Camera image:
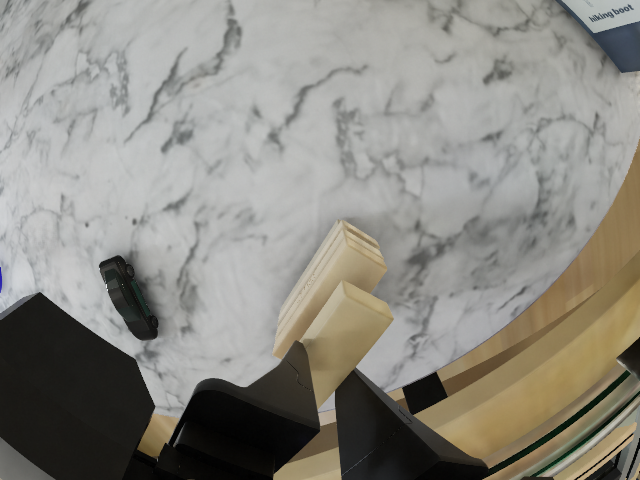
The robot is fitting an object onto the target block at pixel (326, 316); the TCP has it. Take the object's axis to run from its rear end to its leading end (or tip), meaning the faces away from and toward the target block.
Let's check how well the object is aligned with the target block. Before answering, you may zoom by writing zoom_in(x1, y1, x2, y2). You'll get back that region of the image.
zoom_in(170, 180, 470, 480)
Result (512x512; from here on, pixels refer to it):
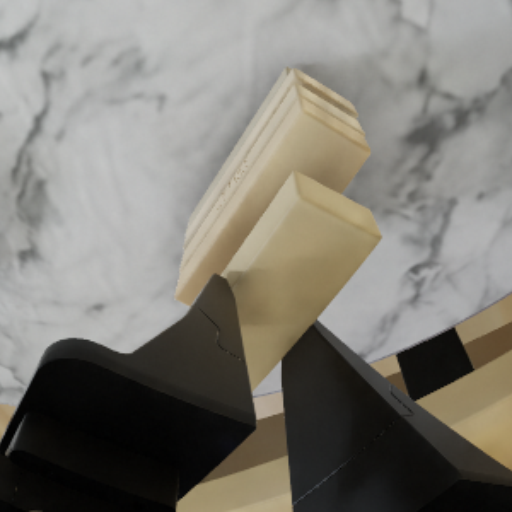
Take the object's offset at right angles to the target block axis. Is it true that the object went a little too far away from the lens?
Yes
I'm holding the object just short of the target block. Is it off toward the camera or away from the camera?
It's off away from the camera.
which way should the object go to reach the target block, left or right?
right
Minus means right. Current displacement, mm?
3.0 mm
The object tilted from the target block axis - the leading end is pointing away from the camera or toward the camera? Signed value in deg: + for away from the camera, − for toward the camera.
-3
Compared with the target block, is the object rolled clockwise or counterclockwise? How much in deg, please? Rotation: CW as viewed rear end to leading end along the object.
1° counterclockwise
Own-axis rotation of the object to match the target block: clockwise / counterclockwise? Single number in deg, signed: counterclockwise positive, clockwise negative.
-1
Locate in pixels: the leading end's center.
(257, 293)
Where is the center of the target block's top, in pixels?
(267, 232)
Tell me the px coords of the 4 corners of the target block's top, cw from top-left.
(302, 107), (374, 151), (237, 332), (171, 299)
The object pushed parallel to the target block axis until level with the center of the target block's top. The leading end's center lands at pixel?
(257, 268)
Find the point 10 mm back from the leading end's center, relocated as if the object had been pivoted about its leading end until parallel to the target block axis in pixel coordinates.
(257, 315)
